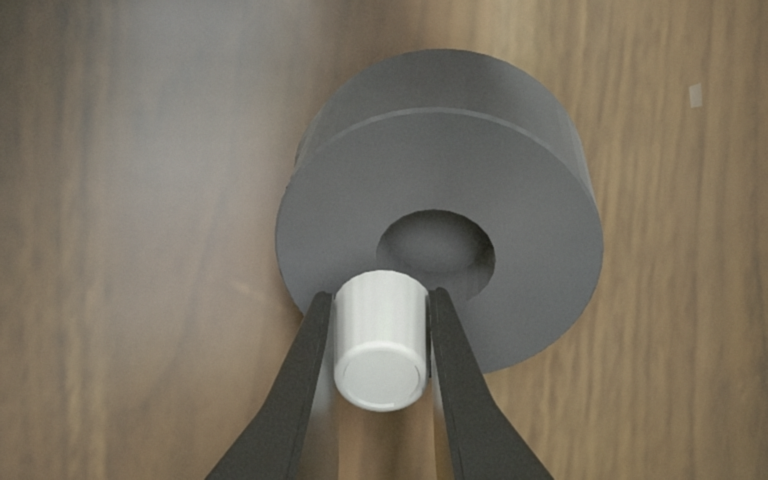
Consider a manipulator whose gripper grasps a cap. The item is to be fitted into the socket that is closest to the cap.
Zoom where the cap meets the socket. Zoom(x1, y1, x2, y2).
zoom(170, 60, 580, 470)
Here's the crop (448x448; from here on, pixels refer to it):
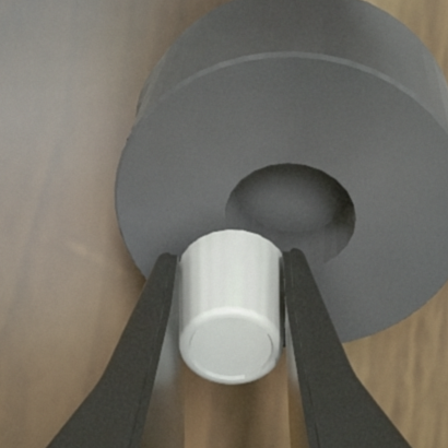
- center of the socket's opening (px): [289, 219]
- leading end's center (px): [232, 271]
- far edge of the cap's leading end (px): [228, 312]
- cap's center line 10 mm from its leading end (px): [231, 315]
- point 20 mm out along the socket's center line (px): [282, 306]
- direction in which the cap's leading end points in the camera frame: [0.01, -0.56, 0.83]
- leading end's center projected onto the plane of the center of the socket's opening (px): [234, 264]
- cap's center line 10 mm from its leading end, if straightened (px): [225, 314]

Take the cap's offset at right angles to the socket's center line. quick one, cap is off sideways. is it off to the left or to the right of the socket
to the left

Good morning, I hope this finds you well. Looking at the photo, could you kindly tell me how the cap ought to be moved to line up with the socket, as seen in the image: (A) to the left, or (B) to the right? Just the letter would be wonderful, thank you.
B

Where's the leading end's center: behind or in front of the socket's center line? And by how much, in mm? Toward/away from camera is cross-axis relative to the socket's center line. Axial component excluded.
10.0 mm behind
